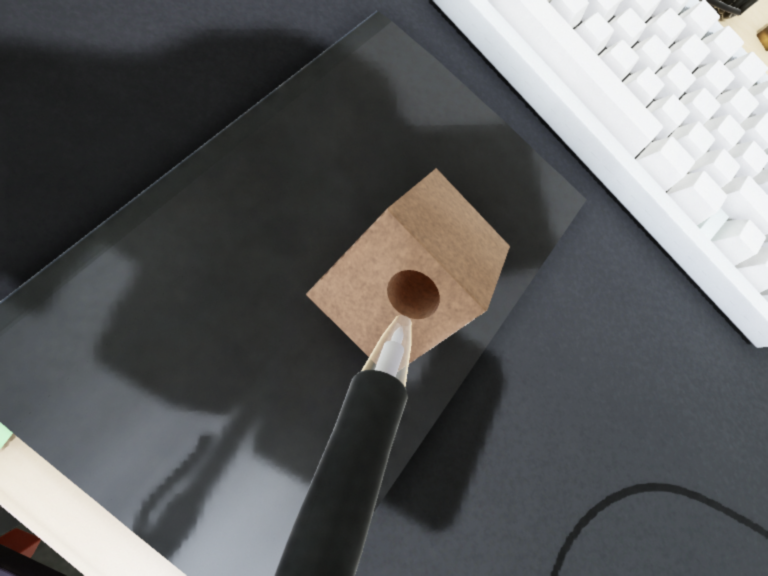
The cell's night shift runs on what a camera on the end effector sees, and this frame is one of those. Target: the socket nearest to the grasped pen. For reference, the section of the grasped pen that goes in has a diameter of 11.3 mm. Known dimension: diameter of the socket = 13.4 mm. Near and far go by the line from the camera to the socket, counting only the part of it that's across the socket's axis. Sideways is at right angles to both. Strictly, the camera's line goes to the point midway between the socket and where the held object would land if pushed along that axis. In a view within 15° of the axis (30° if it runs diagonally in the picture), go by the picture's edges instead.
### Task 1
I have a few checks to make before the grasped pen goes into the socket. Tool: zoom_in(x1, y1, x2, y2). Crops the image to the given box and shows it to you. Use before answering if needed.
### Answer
zoom_in(240, 210, 560, 530)
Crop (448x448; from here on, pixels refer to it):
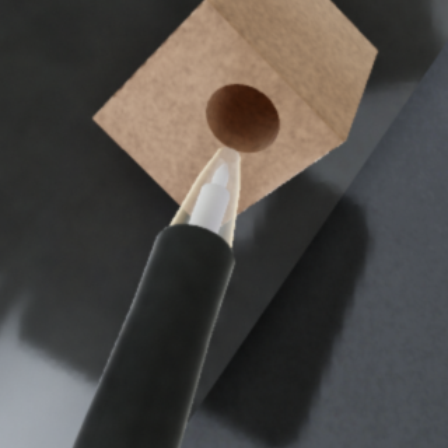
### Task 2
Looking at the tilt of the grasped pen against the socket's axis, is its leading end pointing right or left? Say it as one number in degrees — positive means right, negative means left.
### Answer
-11
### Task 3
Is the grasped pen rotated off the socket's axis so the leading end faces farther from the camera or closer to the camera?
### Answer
closer
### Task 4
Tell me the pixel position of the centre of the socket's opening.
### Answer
[242, 119]
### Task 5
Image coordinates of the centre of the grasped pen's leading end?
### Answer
[228, 154]
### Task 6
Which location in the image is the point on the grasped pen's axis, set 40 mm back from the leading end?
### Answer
[138, 415]
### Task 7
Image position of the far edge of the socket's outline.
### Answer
[224, 145]
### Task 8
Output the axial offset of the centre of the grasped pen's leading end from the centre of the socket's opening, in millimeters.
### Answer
11.3 mm
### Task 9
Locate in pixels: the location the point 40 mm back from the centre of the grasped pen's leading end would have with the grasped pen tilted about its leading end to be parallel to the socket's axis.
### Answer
[101, 349]
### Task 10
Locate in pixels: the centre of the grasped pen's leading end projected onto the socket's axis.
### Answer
[219, 152]
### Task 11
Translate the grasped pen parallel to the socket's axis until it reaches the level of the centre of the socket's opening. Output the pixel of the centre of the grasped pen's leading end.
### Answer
[250, 121]
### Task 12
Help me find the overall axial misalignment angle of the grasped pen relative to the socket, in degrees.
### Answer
18°
